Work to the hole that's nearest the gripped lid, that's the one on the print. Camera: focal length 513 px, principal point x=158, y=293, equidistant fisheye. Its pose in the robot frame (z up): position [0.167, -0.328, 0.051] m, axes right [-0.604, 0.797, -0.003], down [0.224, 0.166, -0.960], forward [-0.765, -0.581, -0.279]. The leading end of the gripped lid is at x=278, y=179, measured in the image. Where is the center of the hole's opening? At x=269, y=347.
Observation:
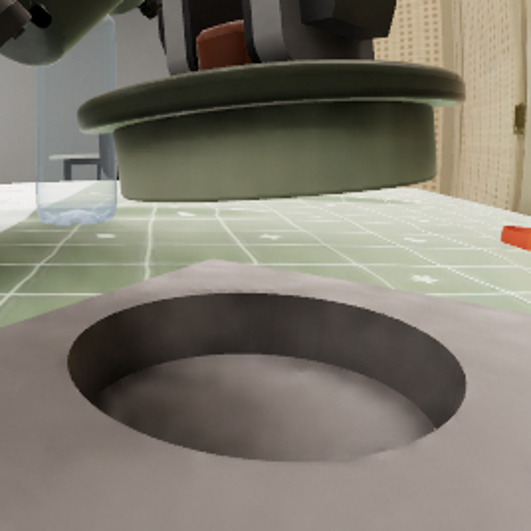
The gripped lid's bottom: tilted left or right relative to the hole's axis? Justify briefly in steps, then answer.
Bottom at x=278, y=179
10 mm back along its center line: x=272, y=116
If it were straight, that would be at x=279, y=116
The difference has a component of 7.2 px left
At about 6.45 px/mm, that's 7.2 / 6.45 = 1.1 mm
Its top leans asin(1.1 / 10) = 6° that way, so its bottom points right
Final answer: Right
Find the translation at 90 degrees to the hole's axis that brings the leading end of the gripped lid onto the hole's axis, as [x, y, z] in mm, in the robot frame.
[4.9, 2.0, 0.0]
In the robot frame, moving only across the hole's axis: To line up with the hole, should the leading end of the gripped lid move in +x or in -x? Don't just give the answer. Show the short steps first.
Move right ≈ -0.2 mm, along [-0.41, 0.91, 0.00]
Move away from the camera ≈ -5.3 mm, along [-0.91, -0.41, 0.00]
x: -0.2 × -0.41 + -5.3 × -0.91 = 4.9 mm
Final answer: +x
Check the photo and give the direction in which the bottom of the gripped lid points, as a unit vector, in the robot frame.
[-0.07, 0.09, -0.99]
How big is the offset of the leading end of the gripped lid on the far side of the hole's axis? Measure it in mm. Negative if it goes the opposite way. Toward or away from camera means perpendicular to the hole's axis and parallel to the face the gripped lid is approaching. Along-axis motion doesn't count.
5.3
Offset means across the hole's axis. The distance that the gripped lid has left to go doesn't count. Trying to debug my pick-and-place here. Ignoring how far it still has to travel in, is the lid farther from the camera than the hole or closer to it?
Farther
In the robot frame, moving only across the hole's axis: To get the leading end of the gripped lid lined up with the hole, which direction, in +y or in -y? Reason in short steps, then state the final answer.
Move right ≈ -0.2 mm, along [-0.41, 0.91, 0.00]
Move away from the camera ≈ -5.3 mm, along [-0.91, -0.41, 0.00]
y: -0.2 × 0.91 + -5.3 × -0.41 = 2.0 mm
Final answer: +y
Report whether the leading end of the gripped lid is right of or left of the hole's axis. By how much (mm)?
Right, 0.2 mm
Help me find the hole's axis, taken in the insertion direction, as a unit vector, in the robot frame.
[0.00, 0.00, -1.00]
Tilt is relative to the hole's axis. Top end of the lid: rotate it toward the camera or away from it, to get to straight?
Away
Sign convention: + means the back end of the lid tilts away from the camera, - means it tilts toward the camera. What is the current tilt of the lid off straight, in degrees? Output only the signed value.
-2
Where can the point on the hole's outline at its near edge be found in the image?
x=258, y=460
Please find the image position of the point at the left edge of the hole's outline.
x=81, y=332
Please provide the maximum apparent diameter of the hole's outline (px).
400 px
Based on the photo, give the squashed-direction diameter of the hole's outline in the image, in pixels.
166 px
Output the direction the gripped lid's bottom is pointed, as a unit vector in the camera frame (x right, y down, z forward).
[0.12, 0.95, 0.28]
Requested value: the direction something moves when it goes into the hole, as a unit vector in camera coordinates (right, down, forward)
[0.00, 0.96, 0.28]
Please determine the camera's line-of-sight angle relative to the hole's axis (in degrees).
68 degrees
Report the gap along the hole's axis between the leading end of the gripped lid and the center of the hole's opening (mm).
25.9 mm
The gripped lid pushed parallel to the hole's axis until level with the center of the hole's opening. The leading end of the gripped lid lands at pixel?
x=270, y=336
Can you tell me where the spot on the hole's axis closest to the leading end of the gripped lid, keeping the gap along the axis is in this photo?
x=277, y=181
